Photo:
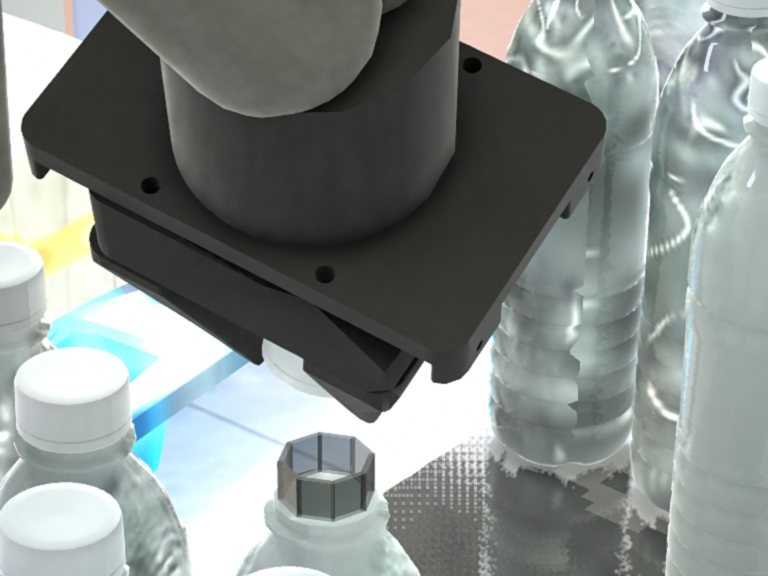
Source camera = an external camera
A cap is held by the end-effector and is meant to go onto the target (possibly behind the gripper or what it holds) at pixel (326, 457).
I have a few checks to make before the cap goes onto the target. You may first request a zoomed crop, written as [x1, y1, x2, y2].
[220, 280, 480, 540]
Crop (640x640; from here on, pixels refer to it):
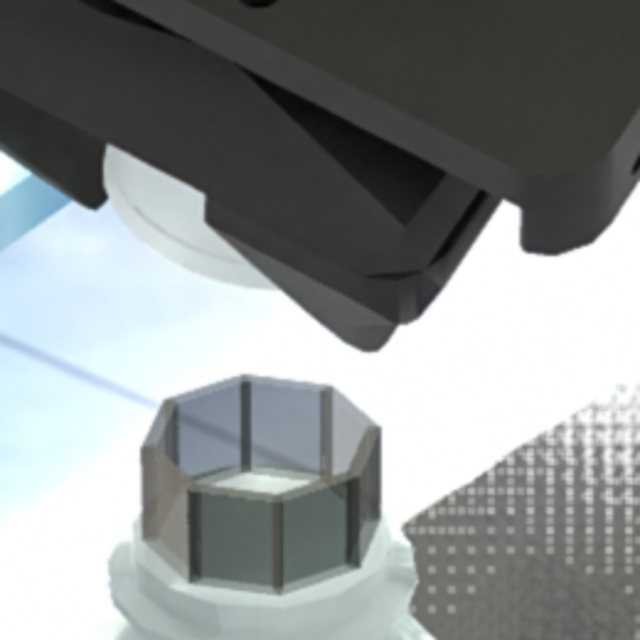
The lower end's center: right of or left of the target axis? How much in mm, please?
left, 1 mm
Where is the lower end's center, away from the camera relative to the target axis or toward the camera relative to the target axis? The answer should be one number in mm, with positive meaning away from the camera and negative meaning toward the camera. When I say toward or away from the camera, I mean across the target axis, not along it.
-1
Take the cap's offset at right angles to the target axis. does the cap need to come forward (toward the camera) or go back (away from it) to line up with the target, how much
back, 1 mm
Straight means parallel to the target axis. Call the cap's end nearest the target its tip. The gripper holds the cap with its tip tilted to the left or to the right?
The tip is tilted to the left.
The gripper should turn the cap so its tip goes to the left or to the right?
So the tip goes to the right.
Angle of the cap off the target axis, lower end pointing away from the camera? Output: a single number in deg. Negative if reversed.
9
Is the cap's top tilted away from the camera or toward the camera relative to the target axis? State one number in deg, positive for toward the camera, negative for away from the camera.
9
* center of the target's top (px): x=261, y=436
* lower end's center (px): x=253, y=193
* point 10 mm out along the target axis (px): x=261, y=347
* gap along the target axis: 28 mm
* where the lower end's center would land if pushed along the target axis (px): x=253, y=445
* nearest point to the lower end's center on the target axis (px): x=262, y=186
